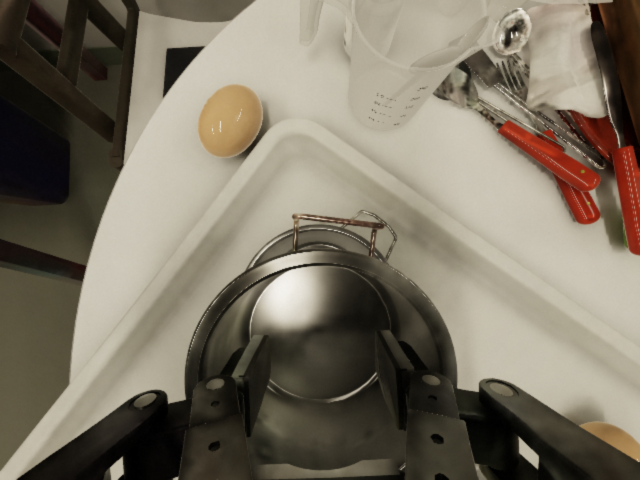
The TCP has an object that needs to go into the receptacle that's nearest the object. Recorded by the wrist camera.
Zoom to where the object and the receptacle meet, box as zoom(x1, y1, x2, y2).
zoom(120, 120, 480, 480)
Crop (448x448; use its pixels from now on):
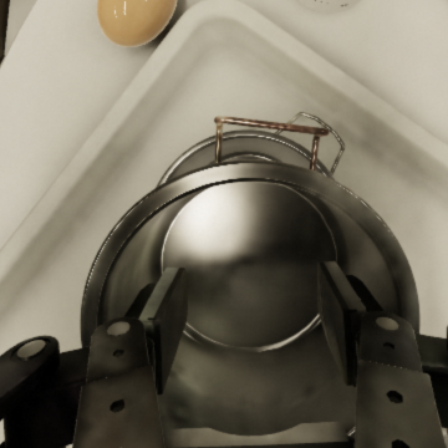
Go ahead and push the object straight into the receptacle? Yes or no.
No. Tilt the object's rear end 11° toward the top of the picture, pivoting on its leading end. Shift the object 0.013 m toward the top of the picture. Then slide it straight in.
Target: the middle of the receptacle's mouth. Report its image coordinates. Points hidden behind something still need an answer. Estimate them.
x=247, y=231
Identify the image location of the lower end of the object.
x=249, y=264
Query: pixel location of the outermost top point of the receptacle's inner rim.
x=247, y=136
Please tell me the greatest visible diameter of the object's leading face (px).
190
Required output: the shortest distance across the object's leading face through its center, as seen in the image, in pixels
183
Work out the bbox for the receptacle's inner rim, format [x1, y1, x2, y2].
[152, 137, 342, 331]
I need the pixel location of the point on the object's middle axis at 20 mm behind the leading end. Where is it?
x=250, y=287
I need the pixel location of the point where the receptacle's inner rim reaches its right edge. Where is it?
x=343, y=231
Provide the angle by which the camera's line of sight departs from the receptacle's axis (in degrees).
8
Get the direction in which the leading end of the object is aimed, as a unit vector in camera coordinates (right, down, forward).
[-0.01, -0.08, 1.00]
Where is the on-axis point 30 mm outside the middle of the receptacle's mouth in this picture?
x=248, y=243
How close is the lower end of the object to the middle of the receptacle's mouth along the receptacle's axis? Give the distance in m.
Can't tell exactly from nearly end-on: about 0.000 to 0.012 m. A side view would help.
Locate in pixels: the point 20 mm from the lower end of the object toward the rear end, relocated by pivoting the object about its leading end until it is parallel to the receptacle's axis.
x=249, y=277
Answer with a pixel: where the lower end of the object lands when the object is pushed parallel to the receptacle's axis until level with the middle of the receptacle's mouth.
x=248, y=259
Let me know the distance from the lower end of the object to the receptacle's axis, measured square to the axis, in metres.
0.013
